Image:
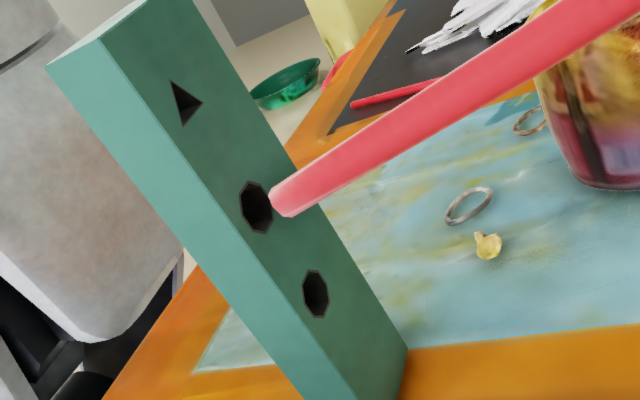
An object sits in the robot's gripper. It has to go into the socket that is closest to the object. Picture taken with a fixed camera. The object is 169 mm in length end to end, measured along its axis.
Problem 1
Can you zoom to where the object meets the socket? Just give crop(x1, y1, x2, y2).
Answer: crop(190, 130, 370, 310)
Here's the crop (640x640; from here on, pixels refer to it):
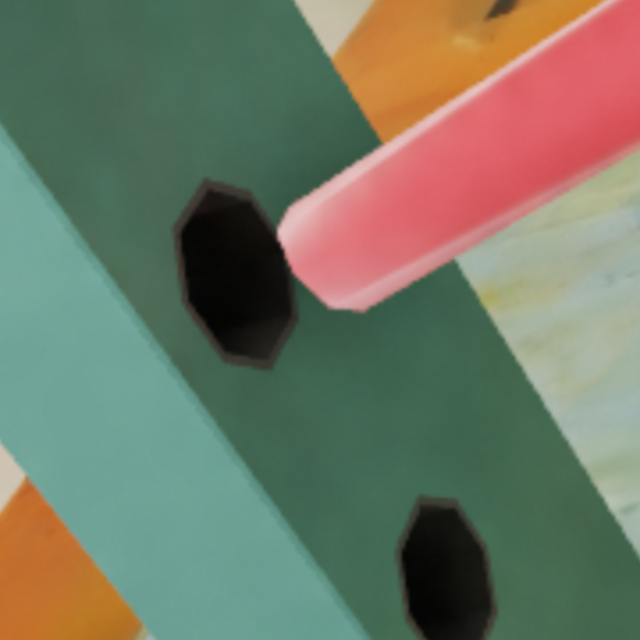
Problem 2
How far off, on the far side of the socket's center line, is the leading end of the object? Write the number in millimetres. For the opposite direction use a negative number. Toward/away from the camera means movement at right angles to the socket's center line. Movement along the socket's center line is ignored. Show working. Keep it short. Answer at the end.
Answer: Leading end at [322, 261], socket at [237, 275]
Gap along the axis ≈ 8.9 mm
Pushed straight in, it lands at [230, 286]
Its miss has a component of 10.1 px towards the camera
Scale that way ≈ 7.49 px/mm
Offset = 10.1 / 7.49 = 1.3 mm
Answer: -1.3
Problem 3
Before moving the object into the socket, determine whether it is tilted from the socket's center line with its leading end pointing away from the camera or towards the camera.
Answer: Away
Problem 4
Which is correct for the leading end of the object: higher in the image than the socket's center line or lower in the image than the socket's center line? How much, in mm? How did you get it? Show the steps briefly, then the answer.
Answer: Leading end at [322, 261], socket at [237, 275]
Gap along the axis ≈ 8.9 mm
Pushed straight in, it lands at [230, 286]
Its miss has a component of 9.2 px down in the image
Scale that way ≈ 12.73 px/mm
Offset = 9.2 / 12.73 = 0.7 mm
Answer: 0.7 mm lower
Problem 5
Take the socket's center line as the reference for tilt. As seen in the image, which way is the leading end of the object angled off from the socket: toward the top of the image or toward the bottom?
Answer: bottom
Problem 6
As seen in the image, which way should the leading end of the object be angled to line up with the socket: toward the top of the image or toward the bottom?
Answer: top
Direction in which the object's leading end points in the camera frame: [-0.68, 0.43, 0.59]
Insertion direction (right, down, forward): [-0.84, 0.22, 0.50]
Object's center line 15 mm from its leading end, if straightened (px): [488, 216]
